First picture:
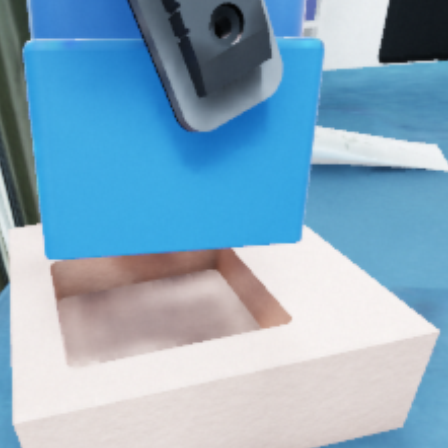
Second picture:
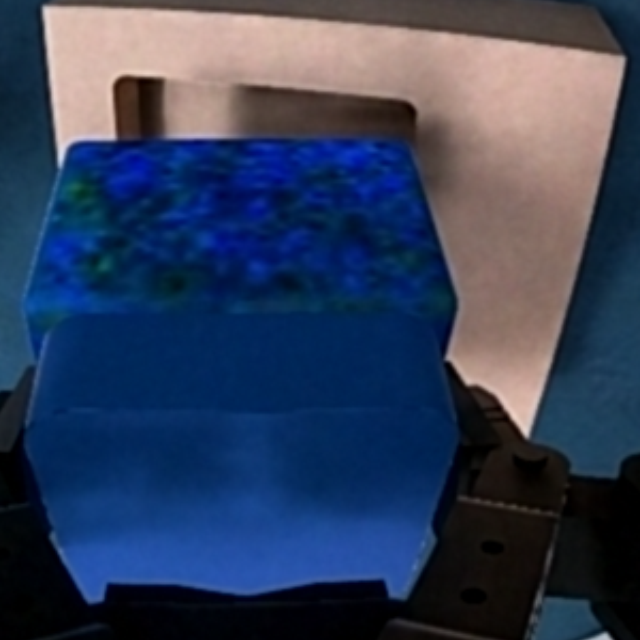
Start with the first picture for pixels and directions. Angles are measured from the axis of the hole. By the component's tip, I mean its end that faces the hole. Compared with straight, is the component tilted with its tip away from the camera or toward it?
It's tilted with its tip toward the camera.
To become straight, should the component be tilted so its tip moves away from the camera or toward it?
It should be tilted so its tip moves away from the camera.
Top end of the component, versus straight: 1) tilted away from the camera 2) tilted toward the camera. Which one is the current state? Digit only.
1
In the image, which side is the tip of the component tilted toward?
Left
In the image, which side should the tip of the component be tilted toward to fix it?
Right
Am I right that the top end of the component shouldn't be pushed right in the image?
Yes
